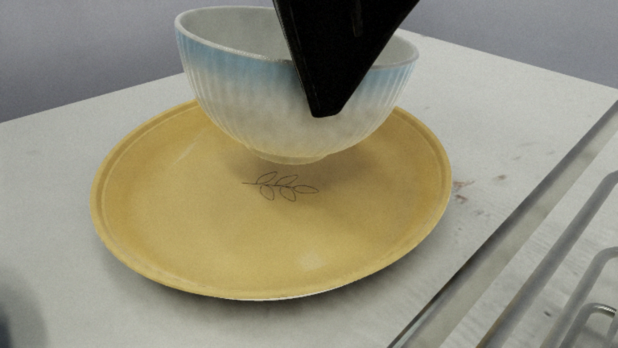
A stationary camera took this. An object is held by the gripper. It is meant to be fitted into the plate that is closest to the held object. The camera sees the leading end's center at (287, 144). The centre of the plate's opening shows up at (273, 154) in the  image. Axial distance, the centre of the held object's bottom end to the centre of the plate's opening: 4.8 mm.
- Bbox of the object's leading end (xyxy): [243, 125, 329, 165]
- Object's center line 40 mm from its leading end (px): (294, 75)
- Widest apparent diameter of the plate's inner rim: 350 px
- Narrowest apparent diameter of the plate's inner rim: 201 px
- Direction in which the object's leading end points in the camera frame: [-0.13, 0.85, 0.50]
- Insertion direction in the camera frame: [0.03, 0.81, 0.59]
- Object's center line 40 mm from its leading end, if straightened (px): (282, 77)
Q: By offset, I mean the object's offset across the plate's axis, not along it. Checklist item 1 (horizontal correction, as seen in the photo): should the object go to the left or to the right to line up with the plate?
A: Left
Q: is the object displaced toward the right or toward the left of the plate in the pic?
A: toward the right
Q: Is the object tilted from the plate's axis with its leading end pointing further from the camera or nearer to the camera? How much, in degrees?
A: Nearer, 5 degrees
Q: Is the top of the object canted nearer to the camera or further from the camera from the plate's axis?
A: Further
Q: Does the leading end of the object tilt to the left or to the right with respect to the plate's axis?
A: Left
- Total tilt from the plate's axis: 11 degrees
